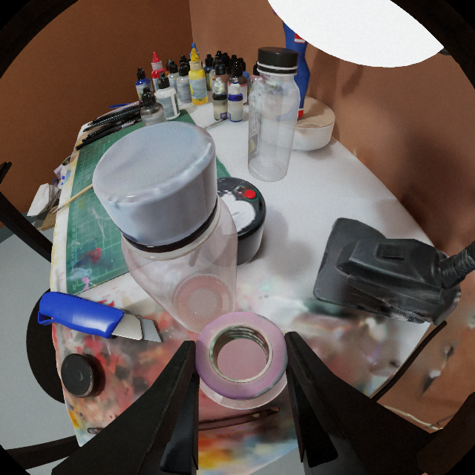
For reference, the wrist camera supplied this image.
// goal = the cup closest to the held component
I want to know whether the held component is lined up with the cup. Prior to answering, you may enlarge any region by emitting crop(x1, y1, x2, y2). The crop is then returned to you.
crop(130, 260, 320, 450)
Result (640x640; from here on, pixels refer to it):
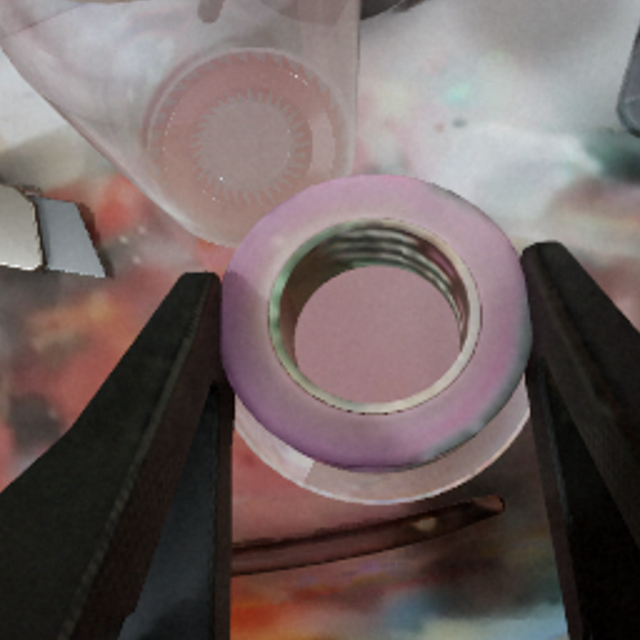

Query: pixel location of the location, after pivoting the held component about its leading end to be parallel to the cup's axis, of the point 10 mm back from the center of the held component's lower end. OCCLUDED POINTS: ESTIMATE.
(377, 341)

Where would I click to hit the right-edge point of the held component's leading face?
(516, 334)

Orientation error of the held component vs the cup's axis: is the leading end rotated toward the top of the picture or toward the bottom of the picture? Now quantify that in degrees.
14° down

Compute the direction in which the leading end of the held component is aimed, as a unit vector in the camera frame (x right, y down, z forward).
[0.04, 0.71, 0.70]

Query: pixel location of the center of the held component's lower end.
(376, 340)

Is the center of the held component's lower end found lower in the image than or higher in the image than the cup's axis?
higher

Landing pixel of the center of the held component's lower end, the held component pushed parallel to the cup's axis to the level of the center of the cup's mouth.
(376, 339)

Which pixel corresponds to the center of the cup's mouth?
(379, 346)

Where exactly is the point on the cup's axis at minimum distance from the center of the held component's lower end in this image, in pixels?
(380, 347)

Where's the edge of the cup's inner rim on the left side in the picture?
(215, 341)

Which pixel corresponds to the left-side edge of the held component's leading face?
(238, 337)

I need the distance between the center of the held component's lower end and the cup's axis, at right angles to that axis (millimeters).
1.3
